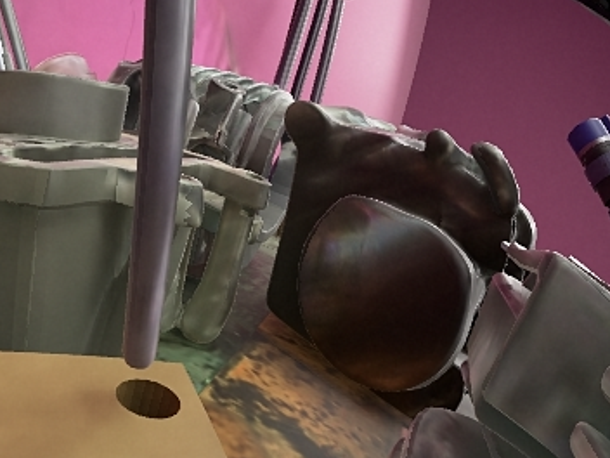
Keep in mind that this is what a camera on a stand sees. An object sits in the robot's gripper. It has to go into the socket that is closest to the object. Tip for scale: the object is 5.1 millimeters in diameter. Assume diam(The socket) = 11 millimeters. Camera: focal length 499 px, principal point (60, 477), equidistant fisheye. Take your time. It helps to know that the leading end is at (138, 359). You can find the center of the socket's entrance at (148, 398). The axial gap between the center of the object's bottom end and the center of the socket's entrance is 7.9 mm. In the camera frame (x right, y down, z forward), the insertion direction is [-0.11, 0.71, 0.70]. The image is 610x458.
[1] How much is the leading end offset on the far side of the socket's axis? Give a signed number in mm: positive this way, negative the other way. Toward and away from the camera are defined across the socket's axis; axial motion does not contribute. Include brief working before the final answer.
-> Leading end at (138, 359), socket at (148, 398)
Gap along the axis ≈ 7.9 mm
Pushed straight in, it lands at (128, 401)
Its miss has a component of 8.0 px to the near side
Scale that way ≈ 3.41 px/mm
Offset = 8.0 / 3.41 = 2.3 mm
Answer: -2.3

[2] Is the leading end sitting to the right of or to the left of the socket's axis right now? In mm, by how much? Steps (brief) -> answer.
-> Leading end at (138, 359), socket at (148, 398)
Gap along the axis ≈ 7.9 mm
Pushed straight in, it lands at (128, 401)
Its miss has a component of 18.5 px left
Scale that way ≈ 6.15 px/mm
Offset = 18.5 / 6.15 = 3.0 mm
Answer: Left, 3.0 mm

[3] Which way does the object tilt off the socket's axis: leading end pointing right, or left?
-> Right

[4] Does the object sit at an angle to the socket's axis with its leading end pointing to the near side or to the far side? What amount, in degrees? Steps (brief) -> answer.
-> If it were straight, the object would be seen about 61° from end-on
It's seen about 48° from end-on
Its tail end leans 61 - 48 = 13° to the near side, so its leading end points to the far side
Answer: Far side, 13°

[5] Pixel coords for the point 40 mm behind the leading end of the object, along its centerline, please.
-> (165, 90)

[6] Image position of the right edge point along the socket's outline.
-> (180, 406)

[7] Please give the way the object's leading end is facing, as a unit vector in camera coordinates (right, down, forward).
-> [0.02, 0.56, 0.83]

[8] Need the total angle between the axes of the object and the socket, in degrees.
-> 14°
